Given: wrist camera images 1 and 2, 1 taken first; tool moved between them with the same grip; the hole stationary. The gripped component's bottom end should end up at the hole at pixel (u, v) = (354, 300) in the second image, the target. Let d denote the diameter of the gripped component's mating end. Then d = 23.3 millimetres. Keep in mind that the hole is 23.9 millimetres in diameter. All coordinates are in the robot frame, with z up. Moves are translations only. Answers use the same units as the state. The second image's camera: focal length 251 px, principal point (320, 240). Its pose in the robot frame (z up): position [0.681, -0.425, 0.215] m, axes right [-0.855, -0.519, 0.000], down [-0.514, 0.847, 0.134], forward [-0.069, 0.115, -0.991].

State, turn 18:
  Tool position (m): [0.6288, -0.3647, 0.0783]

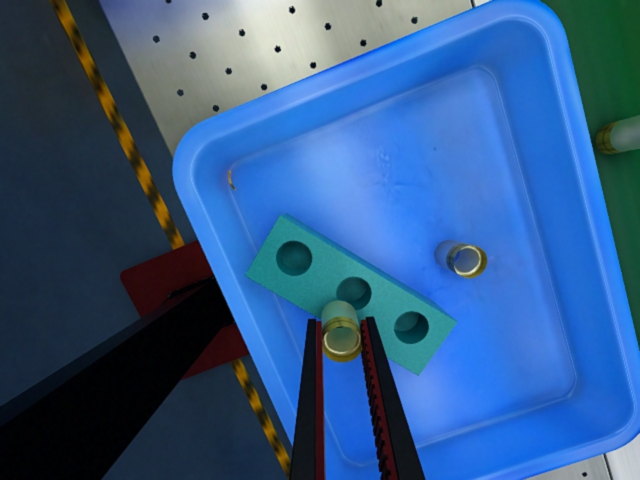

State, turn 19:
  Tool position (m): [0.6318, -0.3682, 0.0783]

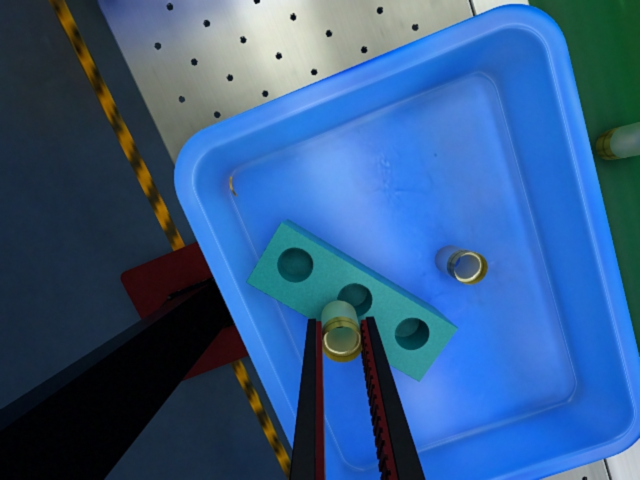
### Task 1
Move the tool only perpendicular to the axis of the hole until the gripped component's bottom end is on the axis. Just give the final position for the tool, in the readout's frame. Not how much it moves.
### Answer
[0.6276, -0.3823, 0.0783]
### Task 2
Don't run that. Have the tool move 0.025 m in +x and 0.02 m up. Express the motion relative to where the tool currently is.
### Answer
[0.0250, 0.0000, 0.0200]
